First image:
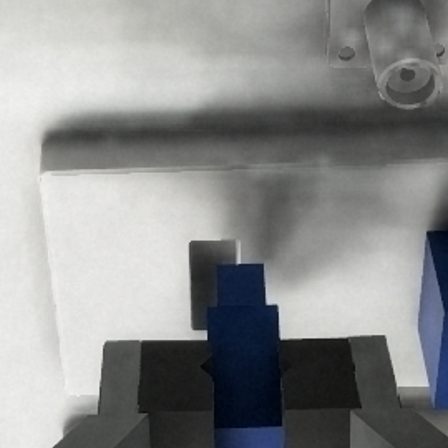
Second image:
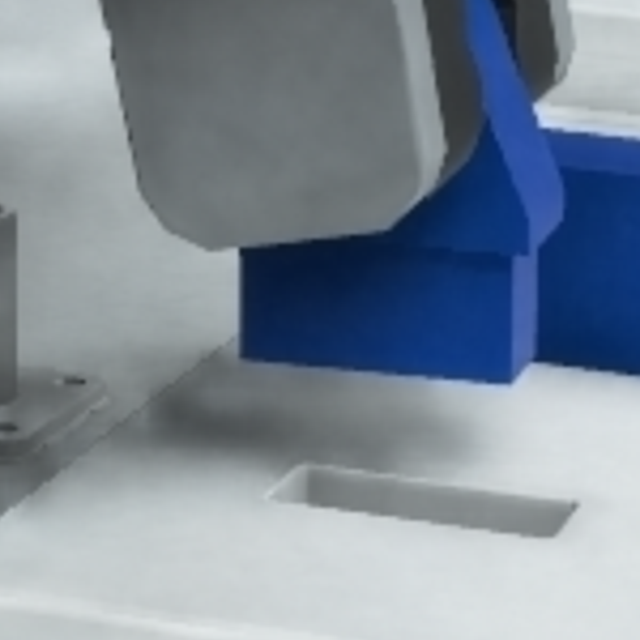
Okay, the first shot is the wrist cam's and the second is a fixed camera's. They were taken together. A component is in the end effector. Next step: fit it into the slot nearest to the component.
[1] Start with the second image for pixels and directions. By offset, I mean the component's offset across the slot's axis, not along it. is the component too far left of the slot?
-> yes
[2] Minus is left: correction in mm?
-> 2.7 mm
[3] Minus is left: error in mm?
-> -2.7 mm
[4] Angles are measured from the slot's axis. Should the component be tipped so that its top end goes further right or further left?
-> right
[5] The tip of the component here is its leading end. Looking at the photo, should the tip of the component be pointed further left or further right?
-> It should be pointed further left.
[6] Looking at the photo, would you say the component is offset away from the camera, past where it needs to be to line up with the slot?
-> Yes
